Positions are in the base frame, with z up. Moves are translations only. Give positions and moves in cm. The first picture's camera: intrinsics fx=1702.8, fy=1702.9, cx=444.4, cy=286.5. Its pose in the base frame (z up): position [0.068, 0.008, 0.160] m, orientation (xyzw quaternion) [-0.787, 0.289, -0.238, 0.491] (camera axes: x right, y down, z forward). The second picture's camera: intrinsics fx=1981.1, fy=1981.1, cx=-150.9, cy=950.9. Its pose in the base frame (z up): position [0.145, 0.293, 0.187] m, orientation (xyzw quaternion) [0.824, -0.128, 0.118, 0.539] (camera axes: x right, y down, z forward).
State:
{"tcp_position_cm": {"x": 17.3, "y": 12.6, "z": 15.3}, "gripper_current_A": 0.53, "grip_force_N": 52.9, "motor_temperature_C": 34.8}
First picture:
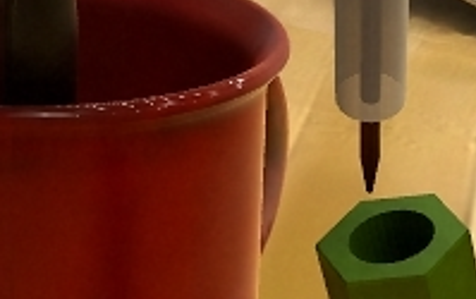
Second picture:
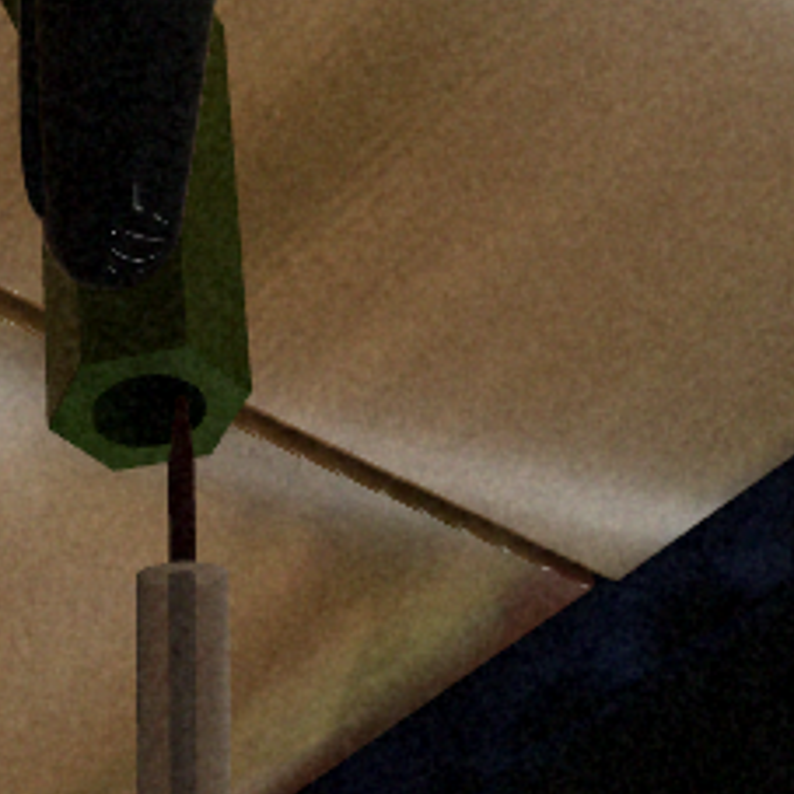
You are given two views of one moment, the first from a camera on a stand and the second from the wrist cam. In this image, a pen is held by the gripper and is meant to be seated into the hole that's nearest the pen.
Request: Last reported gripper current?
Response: 0.53 A
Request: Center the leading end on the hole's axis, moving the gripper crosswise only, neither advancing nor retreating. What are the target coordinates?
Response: {"x": 17.1, "y": 12.0, "z": 15.2}
